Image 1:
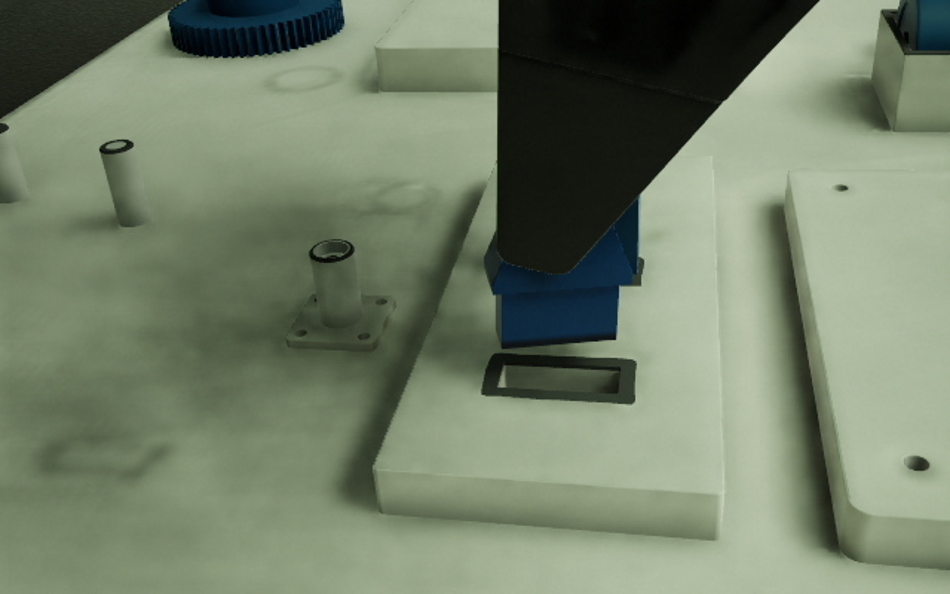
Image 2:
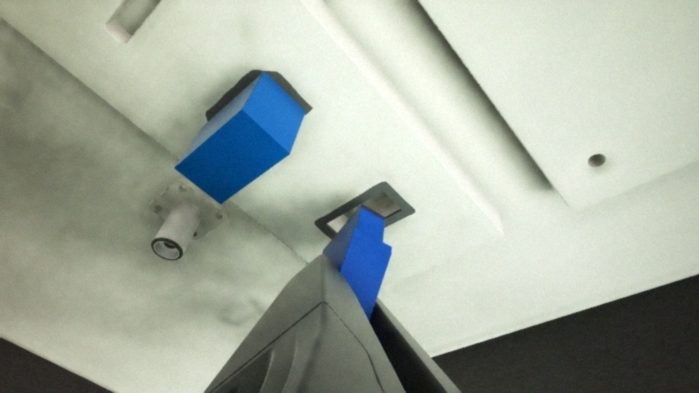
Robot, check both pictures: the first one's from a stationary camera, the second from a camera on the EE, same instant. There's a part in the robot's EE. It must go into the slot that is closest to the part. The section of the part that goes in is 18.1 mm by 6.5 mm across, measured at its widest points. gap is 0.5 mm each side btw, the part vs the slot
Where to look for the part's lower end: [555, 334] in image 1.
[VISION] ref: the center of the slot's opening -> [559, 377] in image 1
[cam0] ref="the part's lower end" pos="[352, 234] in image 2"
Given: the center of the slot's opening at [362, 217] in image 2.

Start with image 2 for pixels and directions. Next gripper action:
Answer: Swing the part's tail end 4° to the far side, pivoting on its leading end. Roll it 18° clockwise, as seen from its tail end. Move the part 2 mm right and 1 mm to the far side. Then guide it straight in.
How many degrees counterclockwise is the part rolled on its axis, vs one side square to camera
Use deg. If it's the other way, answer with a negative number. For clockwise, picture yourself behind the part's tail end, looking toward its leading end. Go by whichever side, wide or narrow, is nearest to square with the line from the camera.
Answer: -24
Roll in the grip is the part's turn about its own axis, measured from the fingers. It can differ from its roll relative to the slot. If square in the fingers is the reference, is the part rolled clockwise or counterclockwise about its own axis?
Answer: counterclockwise
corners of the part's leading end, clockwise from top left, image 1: [495, 328], [606, 319], [616, 339], [501, 349]
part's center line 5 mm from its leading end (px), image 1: [556, 306]
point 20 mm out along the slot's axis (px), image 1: [556, 267]
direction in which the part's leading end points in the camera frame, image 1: [0.02, 0.89, 0.47]
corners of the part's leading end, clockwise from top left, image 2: [361, 203], [385, 217], [345, 261], [322, 250]
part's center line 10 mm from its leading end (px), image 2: [347, 264]
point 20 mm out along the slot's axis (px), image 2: [353, 280]
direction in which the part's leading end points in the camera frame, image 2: [0.13, -0.60, 0.79]
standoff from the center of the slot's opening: 7 mm
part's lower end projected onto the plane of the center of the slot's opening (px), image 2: [356, 214]
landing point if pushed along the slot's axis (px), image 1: [556, 370]
